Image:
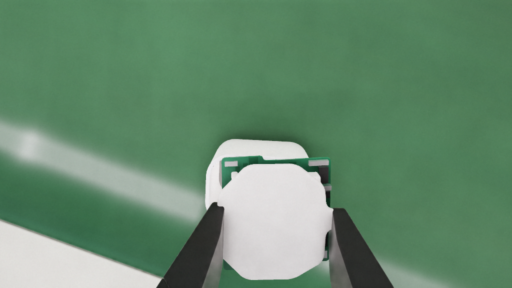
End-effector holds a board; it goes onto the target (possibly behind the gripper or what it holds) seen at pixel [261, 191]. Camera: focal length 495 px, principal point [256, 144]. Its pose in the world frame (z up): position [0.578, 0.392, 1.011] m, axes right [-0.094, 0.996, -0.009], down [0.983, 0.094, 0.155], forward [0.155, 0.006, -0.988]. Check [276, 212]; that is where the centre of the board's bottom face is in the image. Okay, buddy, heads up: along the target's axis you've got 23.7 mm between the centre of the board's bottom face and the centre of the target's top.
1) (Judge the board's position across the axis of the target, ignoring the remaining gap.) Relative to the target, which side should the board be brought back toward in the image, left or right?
Left
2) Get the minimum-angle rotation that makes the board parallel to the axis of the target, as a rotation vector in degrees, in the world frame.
[0, 0, 0]
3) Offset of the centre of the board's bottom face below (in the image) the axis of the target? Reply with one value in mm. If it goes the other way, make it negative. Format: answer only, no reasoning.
1
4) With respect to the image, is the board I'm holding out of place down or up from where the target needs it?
down
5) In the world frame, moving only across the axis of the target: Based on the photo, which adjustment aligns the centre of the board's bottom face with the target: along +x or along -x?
-x
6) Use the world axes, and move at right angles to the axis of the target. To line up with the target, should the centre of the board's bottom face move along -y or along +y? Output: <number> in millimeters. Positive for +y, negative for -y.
-5
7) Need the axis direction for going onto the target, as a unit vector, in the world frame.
[0.00, 0.00, -1.00]
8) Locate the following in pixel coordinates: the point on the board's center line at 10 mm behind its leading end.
[277, 222]
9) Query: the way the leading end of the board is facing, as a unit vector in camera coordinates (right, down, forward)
[0.01, -0.15, 0.99]
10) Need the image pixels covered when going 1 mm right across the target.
2.6
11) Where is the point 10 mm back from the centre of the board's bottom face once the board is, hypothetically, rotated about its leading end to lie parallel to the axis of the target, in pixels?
[277, 222]
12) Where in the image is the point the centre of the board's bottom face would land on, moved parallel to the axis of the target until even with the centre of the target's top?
[274, 194]
